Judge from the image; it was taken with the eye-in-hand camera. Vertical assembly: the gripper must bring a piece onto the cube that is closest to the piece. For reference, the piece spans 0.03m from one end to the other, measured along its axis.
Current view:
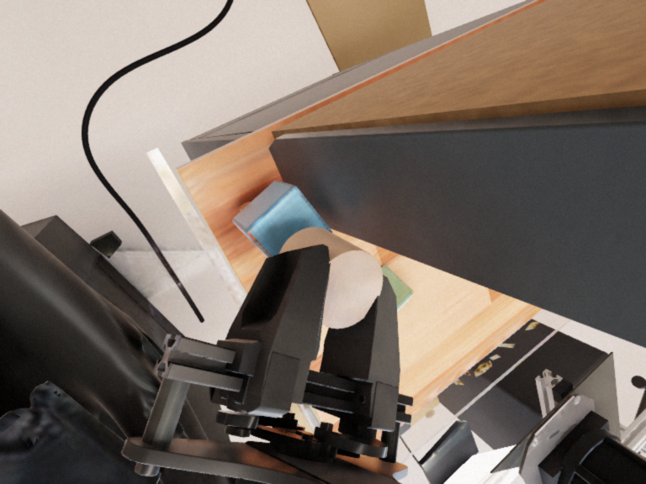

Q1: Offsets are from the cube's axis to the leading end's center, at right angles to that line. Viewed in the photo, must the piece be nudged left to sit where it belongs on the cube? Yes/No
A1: Yes

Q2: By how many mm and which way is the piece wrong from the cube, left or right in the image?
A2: 1.2 mm right

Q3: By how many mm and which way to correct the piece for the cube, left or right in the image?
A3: 1.2 mm left

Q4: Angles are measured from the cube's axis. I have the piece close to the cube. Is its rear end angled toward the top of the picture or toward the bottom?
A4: Bottom

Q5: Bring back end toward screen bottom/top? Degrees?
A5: Toward screen top, 4°

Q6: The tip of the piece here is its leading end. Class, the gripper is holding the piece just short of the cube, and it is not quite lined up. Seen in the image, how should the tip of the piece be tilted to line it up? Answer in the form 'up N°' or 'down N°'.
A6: down 4°

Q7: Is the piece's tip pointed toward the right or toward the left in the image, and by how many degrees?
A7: Toward the left, 4°

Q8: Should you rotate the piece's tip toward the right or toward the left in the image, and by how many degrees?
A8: Toward the right, 4°

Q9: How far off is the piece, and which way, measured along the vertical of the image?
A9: 8.6 mm toward the bottom

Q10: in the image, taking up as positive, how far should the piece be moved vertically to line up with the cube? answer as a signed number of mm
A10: +8.6 mm

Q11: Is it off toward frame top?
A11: No
